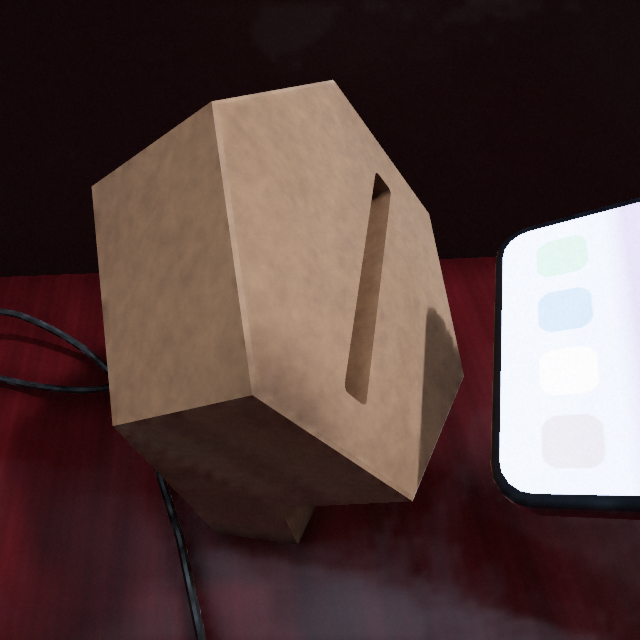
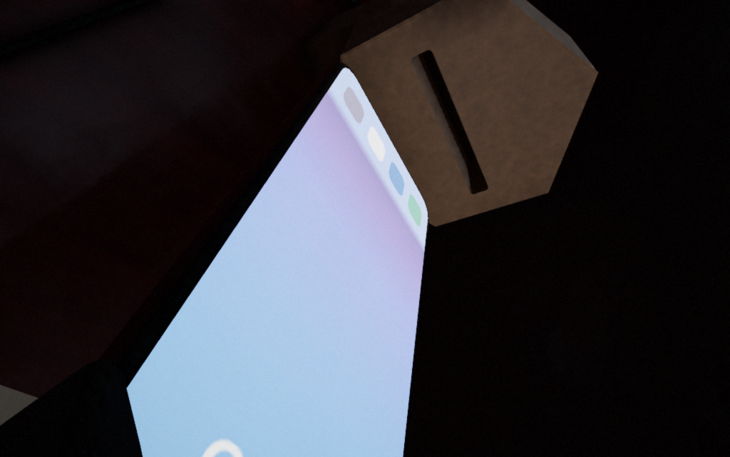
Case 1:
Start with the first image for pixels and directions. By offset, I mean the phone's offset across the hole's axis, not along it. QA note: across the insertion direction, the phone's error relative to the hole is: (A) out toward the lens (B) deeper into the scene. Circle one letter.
B
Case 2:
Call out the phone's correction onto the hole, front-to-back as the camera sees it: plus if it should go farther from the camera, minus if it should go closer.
-6 mm
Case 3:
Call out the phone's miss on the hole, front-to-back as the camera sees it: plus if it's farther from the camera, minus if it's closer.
+6 mm
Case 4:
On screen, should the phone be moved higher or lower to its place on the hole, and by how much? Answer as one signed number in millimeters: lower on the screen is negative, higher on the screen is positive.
+30 mm
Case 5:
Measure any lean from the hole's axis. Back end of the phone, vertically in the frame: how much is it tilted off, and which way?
4°, down
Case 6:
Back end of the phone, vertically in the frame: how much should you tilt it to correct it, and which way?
4°, up
